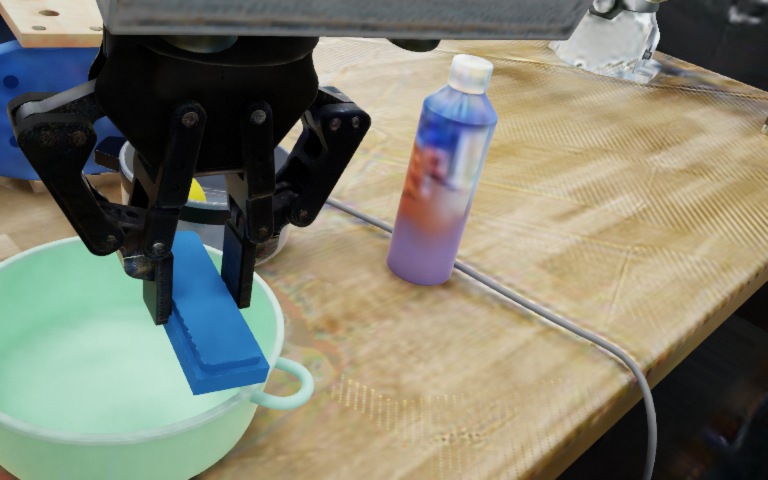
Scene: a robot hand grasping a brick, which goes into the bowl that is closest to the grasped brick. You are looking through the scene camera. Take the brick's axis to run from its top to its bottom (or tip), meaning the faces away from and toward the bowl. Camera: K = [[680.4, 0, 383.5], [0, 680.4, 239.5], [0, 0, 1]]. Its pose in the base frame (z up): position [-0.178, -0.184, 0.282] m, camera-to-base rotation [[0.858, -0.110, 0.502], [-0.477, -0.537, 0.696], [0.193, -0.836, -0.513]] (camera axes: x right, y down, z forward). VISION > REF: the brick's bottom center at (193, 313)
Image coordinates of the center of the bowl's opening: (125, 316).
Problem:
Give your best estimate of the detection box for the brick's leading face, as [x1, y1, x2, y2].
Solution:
[131, 249, 265, 396]

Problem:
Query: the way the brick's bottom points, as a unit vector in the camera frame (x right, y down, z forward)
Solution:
[-0.31, 0.81, 0.50]

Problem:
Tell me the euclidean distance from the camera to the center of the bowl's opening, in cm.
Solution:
35.8 cm

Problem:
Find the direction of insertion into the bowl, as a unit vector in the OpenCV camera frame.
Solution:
[-0.19, 0.84, 0.51]

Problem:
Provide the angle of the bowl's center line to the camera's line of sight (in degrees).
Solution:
51 degrees

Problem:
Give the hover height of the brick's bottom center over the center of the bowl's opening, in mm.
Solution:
20 mm

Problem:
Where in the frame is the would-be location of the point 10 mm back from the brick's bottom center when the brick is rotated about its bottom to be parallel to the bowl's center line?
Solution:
(194, 296)

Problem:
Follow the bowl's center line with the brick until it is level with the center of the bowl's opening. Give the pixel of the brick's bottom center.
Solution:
(191, 346)

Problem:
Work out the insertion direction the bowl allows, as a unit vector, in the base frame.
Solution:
[0.00, 0.00, -1.00]

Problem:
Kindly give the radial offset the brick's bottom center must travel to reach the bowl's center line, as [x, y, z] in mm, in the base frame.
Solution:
[-24.1, 29.9, 0.0]

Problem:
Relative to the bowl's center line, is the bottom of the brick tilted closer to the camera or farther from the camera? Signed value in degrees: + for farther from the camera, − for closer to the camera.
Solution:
2

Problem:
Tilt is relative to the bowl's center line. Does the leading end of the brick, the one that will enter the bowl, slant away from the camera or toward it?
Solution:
away

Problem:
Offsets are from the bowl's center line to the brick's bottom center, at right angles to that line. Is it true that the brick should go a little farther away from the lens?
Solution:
Yes

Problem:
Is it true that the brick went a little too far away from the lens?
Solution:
No

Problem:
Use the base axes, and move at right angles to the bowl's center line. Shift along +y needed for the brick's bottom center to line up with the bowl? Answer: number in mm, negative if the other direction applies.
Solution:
30

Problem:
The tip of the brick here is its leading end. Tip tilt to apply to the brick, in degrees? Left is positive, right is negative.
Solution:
-7°

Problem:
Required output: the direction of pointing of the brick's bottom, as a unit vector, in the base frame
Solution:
[-0.11, 0.07, -0.99]

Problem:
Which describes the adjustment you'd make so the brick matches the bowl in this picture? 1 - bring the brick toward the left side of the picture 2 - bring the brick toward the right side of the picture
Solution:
1

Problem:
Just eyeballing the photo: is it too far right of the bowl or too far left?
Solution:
It's too far right.

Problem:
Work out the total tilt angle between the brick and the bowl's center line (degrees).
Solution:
7 degrees
